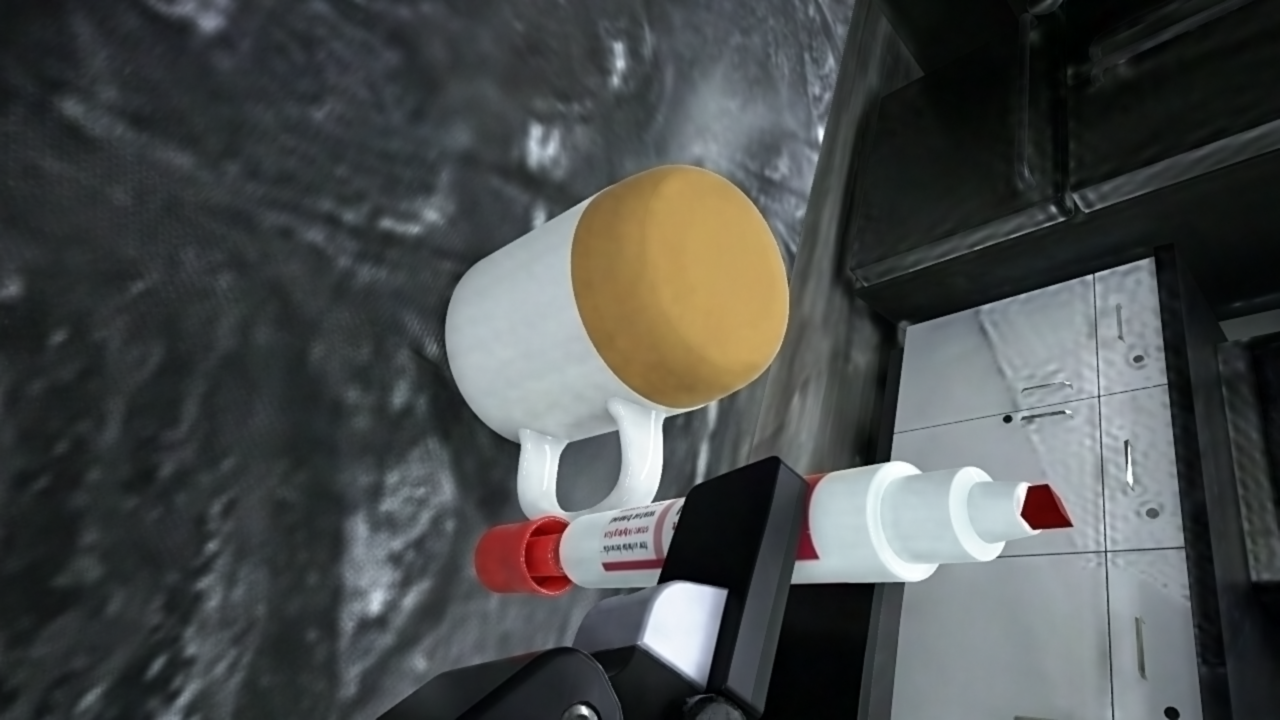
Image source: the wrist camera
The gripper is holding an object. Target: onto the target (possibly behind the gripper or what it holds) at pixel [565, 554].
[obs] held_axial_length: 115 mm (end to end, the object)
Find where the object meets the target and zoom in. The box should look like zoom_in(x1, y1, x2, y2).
zoom_in(490, 440, 710, 660)
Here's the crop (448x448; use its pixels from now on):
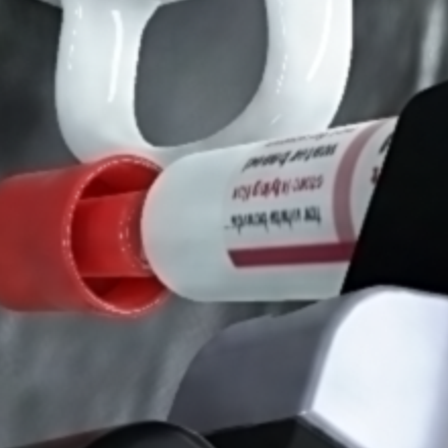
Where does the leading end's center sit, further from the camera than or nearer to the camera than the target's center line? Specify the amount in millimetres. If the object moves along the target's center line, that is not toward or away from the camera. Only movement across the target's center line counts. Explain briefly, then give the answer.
Leading end at (202, 226), target at (153, 232)
Gap along the axis ≈ 2.0 mm
Pushed straight on, it lands at (192, 227)
Its miss has a component of 39.1 px further from the camera
Scale that way ≈ 6.78 px/mm
Offset = 39.1 / 6.78 = 5.8 mm
Answer: further, 5.8 mm
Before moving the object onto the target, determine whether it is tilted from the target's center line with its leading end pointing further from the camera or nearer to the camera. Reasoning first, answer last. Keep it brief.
If it were straight, the object would be seen about 39° from end-on
It's seen about 29° from end-on
Its back end leans 39 - 29 = 10° nearer to the camera, so its leading end points further from the camera
Answer: further
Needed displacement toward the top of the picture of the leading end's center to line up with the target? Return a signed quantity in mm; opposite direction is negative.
-0.2
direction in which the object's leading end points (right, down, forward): [-0.54, 0.25, 0.80]
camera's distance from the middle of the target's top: 18.6 cm
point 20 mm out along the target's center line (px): (267, 223)
